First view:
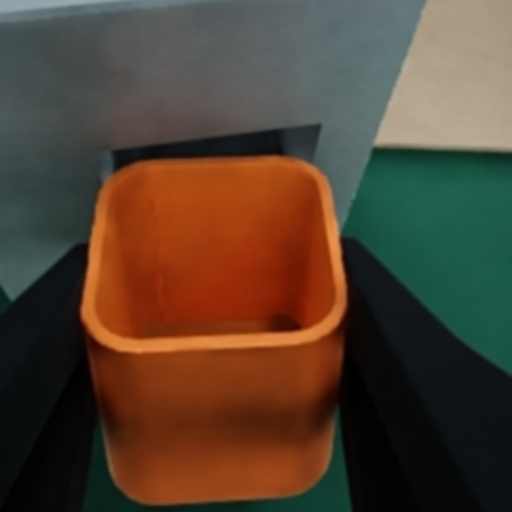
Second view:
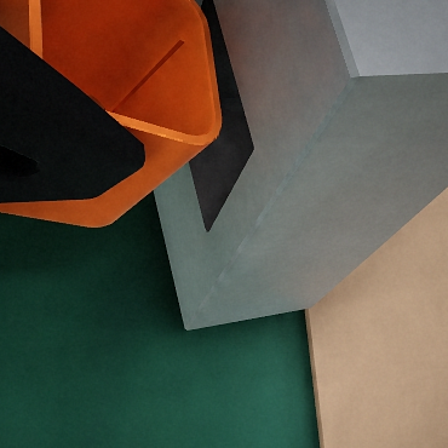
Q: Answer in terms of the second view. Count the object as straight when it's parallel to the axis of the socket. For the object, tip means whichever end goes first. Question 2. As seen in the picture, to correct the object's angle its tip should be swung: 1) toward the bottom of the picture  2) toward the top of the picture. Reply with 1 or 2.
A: 2
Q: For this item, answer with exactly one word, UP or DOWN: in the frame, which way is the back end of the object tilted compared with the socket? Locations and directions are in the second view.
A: UP
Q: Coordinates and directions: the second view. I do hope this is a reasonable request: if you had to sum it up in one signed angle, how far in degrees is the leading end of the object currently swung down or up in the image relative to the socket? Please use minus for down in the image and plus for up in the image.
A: -18°
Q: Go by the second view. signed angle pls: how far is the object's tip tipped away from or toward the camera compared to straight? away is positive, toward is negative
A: +17°
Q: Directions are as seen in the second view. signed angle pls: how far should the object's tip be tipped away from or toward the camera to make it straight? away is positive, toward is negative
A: -17°
